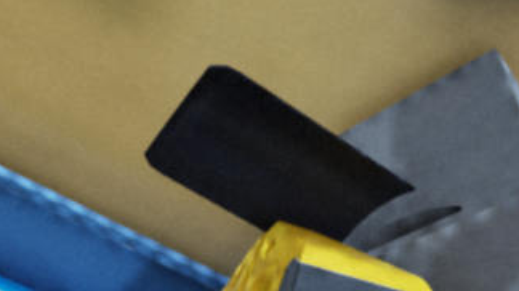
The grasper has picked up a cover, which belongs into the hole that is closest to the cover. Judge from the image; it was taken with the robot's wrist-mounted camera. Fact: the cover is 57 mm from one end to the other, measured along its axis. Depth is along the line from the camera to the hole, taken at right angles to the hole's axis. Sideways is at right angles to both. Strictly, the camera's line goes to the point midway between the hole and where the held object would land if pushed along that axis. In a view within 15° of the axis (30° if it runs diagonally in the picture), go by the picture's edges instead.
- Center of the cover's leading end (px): [367, 221]
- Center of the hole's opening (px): [397, 229]
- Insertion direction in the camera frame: [0.58, 0.76, 0.29]
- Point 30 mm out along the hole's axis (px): [330, 147]
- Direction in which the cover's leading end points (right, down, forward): [0.79, 0.55, 0.28]
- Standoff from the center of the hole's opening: 5.7 mm
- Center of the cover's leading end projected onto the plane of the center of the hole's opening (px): [379, 236]
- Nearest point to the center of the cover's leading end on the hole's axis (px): [385, 214]
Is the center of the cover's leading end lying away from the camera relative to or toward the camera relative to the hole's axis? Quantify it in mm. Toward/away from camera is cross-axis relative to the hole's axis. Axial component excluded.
Away, 3.1 mm
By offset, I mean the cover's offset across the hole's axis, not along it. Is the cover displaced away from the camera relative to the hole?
Yes
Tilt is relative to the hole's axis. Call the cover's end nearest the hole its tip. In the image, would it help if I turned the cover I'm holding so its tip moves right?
No
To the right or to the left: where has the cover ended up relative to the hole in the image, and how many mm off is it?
To the left, 4.8 mm
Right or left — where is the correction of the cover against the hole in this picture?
Right
